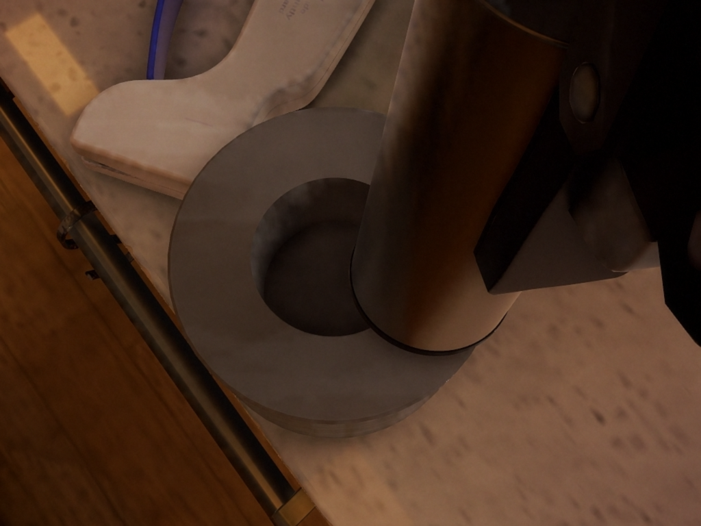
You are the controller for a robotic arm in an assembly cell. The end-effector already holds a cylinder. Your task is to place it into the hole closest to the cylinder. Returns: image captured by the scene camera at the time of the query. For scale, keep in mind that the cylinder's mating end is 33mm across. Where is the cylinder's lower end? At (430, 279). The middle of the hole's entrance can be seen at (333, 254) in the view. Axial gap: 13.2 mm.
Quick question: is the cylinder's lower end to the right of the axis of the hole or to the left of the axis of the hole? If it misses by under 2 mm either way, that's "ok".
right

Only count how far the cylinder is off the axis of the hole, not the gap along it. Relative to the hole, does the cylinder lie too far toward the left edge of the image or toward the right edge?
It lies too far toward the right edge.

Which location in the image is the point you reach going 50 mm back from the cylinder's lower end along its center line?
(501, 121)

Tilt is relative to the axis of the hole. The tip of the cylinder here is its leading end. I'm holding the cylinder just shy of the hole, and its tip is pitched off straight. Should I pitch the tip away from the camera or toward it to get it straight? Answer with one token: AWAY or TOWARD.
AWAY

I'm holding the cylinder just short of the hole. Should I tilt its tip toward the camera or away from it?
Away from the camera.

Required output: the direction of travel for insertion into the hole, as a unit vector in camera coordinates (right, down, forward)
[-0.01, 0.29, 0.96]

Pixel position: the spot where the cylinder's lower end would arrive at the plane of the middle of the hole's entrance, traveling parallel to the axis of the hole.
(423, 295)

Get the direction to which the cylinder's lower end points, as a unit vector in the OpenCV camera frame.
[-0.11, 0.46, 0.88]

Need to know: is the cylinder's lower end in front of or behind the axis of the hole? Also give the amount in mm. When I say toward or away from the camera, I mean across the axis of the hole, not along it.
in front, 5.7 mm

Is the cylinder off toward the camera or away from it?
toward

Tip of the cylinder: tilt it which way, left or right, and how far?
3° to the right

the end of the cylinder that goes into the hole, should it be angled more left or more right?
right

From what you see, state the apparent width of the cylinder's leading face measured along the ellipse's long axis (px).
164 px

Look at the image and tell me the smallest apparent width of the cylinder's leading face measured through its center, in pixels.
144 px
